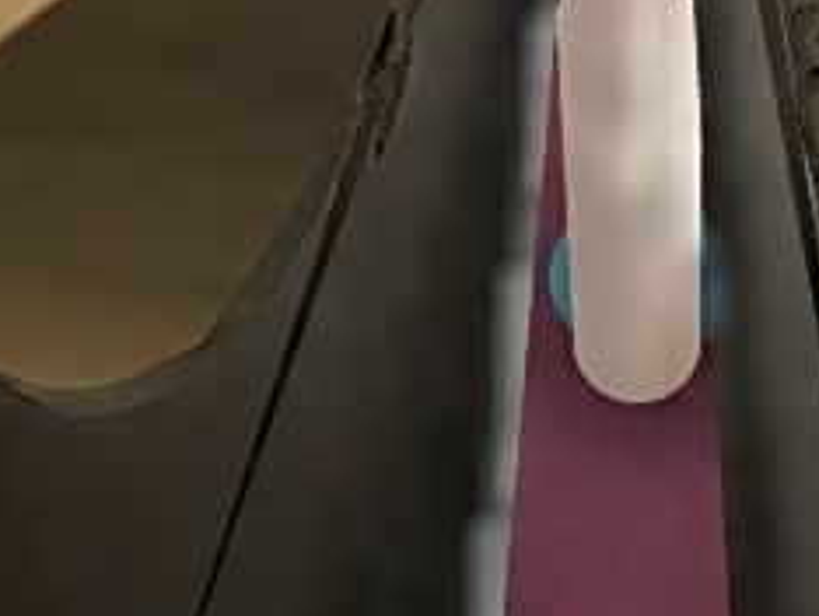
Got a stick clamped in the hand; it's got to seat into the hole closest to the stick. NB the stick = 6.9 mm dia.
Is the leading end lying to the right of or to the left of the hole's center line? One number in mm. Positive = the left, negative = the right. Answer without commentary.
0.5

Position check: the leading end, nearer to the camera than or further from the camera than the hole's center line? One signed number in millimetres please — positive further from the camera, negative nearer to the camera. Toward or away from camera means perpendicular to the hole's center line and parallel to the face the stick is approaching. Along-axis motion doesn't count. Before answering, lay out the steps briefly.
Leading end at [637, 347], hole at [644, 274]
Gap along the axis ≈ 2.3 mm
Pushed straight in, it lands at [637, 370]
Its miss has a component of 95.5 px nearer to the camera
Scale that way ≈ 15.42 px/mm
Offset = 95.5 / 15.42 = 6.2 mm
Answer: -6.2

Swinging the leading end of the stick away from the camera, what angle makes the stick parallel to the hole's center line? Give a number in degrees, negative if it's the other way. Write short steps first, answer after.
Leading end at [637, 347]
30 mm back along its center line: [628, 41]
If it were straight, that would be at [626, 6]
The difference has a component of 33.8 px nearer to the camera
At about 16.27 px/mm, that's 33.8 / 16.27 = 2.1 mm
Its back end leans asin(2.1 / 30) = 4° that way, so its leading end points further from the camera
Answer: -4

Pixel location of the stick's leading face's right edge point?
[700, 345]

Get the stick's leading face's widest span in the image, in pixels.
126

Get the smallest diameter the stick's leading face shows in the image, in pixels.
115

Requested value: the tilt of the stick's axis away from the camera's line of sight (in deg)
29
